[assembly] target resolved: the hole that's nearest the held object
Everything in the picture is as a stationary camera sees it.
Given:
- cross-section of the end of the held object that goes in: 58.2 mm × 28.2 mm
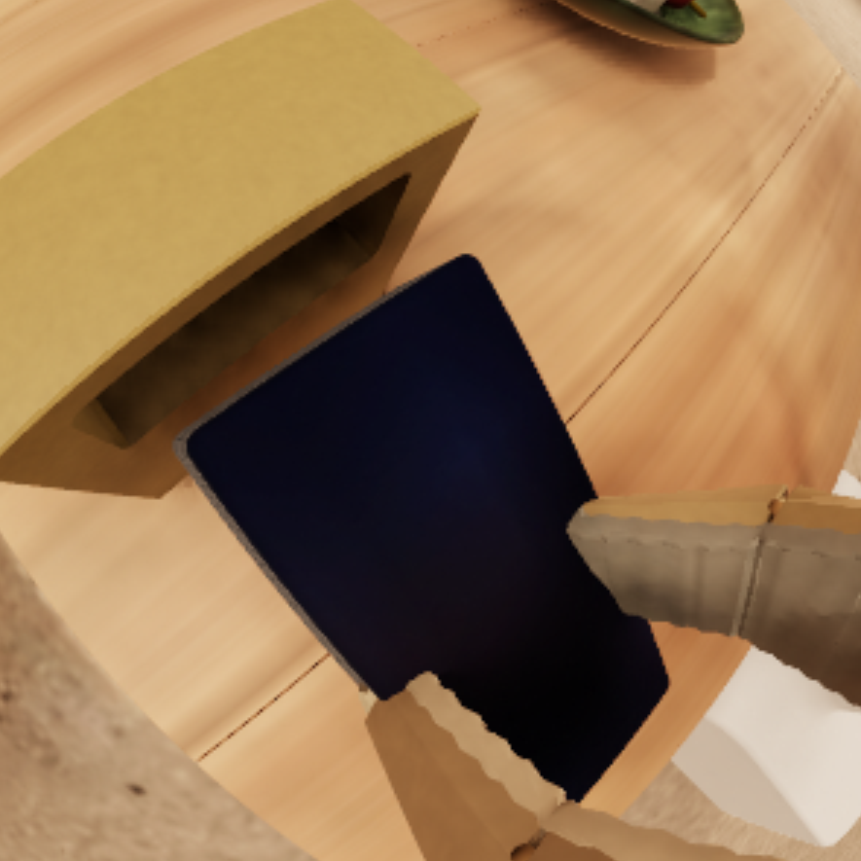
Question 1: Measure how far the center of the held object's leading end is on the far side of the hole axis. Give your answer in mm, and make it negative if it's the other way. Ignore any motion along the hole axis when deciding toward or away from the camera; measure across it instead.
+9

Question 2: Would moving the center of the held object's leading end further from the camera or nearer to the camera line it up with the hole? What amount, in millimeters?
9 mm nearer

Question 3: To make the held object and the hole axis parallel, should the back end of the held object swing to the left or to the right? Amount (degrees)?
8° right

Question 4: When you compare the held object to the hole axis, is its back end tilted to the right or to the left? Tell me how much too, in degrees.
8° left

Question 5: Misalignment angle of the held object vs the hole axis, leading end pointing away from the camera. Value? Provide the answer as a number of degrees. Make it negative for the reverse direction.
-14

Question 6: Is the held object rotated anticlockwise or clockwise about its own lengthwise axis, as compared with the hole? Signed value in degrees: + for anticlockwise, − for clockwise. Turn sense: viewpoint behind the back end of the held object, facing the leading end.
-8

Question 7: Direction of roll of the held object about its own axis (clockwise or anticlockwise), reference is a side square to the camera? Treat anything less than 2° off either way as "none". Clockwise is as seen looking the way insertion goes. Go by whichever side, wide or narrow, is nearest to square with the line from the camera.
Clockwise

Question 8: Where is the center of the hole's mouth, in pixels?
[252, 316]

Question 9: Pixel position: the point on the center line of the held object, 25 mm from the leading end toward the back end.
[392, 461]

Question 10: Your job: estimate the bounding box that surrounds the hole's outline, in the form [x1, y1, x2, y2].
[64, 167, 414, 450]

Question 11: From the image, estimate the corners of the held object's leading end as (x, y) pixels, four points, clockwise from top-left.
[166, 437], [398, 282], [475, 245], [181, 440]

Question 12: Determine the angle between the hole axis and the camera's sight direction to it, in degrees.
73

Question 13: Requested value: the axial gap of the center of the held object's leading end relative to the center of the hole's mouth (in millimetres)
8

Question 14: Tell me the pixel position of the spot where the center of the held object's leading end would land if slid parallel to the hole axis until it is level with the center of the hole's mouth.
[287, 307]
